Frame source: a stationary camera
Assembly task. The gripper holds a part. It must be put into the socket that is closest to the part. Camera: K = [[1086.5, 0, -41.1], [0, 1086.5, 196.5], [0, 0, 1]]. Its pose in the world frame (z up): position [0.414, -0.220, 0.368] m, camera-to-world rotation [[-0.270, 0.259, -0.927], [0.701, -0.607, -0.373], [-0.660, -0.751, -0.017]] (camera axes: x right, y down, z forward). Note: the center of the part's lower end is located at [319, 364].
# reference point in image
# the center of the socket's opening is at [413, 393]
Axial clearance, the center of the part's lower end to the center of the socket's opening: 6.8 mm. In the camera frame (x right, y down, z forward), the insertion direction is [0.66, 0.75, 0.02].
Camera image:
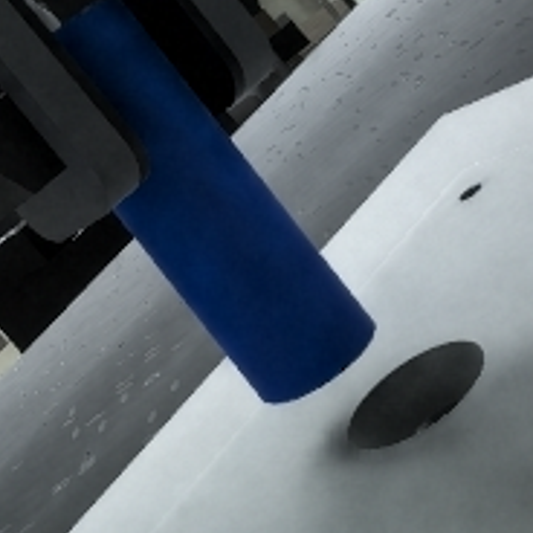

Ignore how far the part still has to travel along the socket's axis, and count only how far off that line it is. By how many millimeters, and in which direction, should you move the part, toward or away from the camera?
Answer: 5.8 mm toward the camera

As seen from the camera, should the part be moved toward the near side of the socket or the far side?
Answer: near

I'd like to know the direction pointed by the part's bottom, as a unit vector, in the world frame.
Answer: [0.06, -0.04, -1.00]

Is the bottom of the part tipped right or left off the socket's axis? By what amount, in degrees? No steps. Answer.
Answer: 3 deg left

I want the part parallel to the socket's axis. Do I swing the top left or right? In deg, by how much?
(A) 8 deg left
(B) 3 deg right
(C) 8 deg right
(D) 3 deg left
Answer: D

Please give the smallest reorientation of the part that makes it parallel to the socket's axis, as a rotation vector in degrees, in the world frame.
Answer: [2, 4, 0]

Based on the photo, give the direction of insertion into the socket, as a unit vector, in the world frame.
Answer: [0.00, 0.00, -1.00]

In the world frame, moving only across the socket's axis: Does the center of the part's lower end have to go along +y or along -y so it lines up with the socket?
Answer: +y

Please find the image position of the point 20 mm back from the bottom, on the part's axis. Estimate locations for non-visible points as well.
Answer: [213, 228]

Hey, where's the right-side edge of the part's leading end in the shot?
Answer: [376, 324]

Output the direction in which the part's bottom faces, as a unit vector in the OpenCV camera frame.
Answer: [0.61, 0.79, -0.03]

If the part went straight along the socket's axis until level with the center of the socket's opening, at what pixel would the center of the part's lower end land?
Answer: [358, 408]

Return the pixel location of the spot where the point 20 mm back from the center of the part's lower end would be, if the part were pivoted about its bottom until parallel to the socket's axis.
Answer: [207, 235]
